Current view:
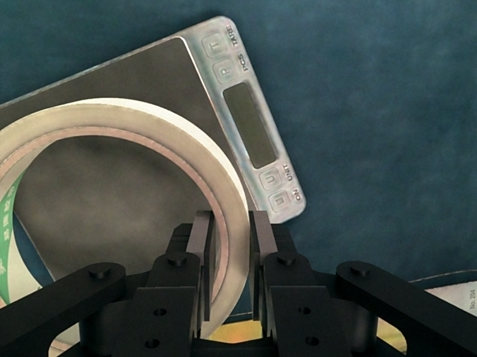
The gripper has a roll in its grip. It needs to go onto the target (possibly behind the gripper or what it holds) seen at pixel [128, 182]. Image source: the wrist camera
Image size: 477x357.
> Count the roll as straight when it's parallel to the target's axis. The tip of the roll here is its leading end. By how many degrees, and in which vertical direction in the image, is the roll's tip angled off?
4° up

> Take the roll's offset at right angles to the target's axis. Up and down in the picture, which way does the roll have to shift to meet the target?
Up

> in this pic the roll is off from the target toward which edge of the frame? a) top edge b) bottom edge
b

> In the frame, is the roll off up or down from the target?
down

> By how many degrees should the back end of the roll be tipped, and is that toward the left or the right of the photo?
7°, toward the right.
